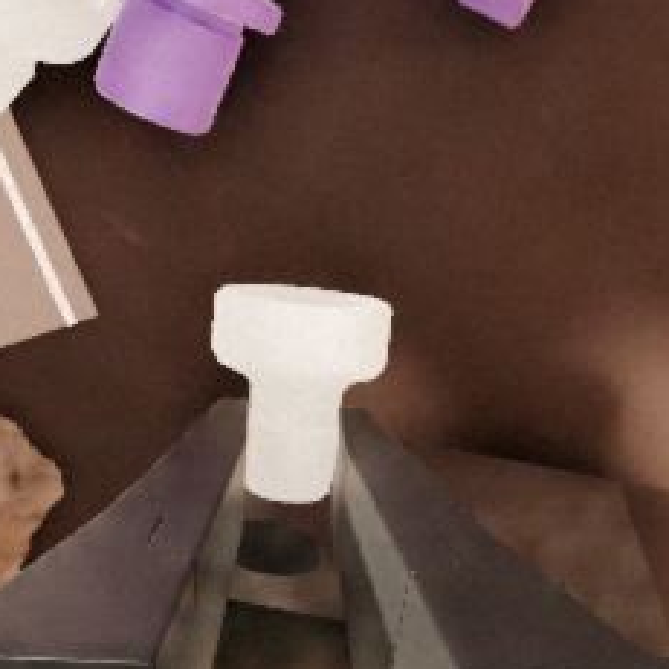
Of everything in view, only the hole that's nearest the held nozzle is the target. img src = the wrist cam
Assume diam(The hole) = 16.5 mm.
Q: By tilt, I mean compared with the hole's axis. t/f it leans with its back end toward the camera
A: false
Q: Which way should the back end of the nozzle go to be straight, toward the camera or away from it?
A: Toward the camera, by 10°.
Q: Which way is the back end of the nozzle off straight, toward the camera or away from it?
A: Away from the camera, by 10°.
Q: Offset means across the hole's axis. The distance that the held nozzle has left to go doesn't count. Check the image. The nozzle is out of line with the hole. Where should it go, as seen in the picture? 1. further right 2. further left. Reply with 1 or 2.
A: 2
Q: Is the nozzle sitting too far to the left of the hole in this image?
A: No
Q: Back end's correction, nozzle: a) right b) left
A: a
